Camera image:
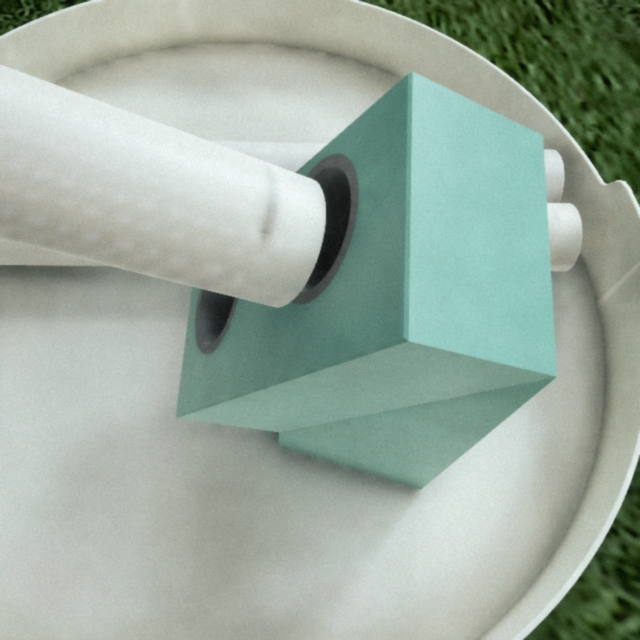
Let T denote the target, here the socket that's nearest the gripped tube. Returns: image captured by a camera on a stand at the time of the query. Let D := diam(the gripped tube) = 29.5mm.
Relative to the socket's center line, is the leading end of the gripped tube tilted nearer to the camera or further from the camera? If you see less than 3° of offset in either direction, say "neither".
neither

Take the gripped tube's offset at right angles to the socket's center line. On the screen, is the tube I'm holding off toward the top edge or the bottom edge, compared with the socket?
bottom

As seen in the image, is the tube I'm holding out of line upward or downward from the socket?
downward

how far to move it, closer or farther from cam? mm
farther, 5.4 mm

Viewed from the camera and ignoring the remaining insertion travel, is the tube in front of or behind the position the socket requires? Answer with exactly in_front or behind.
in_front

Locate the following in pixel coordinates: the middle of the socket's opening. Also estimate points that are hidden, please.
(315, 229)

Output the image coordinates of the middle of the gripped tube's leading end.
(292, 243)

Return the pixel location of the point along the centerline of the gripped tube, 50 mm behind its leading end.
(58, 171)

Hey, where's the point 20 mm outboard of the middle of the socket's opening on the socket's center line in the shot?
(237, 204)

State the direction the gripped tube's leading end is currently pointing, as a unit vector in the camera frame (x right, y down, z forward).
[0.86, 0.21, 0.47]

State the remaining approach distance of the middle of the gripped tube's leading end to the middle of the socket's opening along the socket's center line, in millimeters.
7.0 mm

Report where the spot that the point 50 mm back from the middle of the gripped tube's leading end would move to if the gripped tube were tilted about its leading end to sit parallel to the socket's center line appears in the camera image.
(58, 173)

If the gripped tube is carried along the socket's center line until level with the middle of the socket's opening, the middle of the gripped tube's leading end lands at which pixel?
(319, 251)

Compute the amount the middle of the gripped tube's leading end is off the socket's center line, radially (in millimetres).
7.2 mm
